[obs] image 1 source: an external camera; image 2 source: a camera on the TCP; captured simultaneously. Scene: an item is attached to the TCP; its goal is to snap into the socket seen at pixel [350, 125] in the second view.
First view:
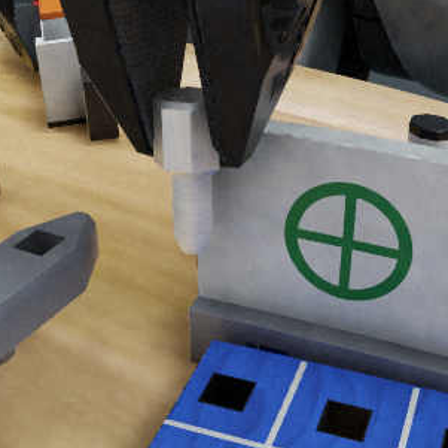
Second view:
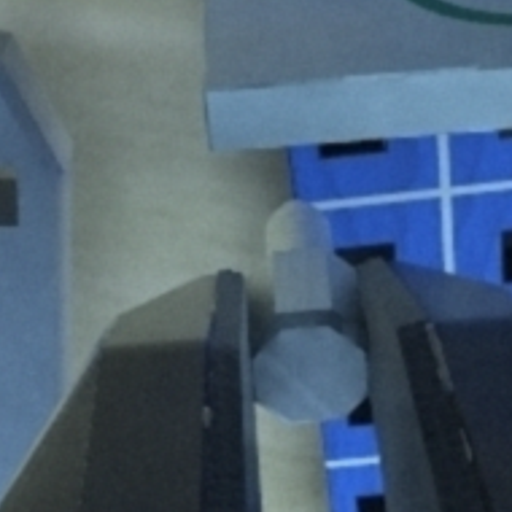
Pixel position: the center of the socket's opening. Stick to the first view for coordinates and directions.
(227, 391)
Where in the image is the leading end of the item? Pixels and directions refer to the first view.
(193, 249)
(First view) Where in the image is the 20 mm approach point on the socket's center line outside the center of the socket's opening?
(227, 301)
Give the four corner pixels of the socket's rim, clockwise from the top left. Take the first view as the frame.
(214, 373), (254, 383), (241, 410), (199, 400)
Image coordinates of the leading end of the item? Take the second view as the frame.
(296, 217)
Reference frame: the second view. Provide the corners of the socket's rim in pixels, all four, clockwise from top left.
(315, 100), (381, 93), (385, 149), (321, 157)
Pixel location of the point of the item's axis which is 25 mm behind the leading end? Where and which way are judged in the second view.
(308, 360)
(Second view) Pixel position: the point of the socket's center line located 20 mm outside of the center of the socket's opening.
(368, 213)
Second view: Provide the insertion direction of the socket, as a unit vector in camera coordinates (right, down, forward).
[0.01, -0.48, 0.88]
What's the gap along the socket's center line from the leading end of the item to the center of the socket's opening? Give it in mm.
25.9 mm
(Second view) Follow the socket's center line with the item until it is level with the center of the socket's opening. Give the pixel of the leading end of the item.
(284, 101)
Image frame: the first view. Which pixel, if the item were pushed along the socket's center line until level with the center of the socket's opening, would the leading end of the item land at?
(197, 368)
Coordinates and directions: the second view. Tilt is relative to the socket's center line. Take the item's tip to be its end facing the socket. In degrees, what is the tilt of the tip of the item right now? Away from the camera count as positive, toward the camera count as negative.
+5°
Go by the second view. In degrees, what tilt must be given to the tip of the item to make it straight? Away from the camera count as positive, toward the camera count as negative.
-5°
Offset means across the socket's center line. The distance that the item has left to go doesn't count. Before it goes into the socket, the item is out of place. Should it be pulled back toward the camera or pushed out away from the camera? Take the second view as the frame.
Pushed out
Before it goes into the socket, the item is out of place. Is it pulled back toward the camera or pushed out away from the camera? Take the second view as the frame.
Pulled back
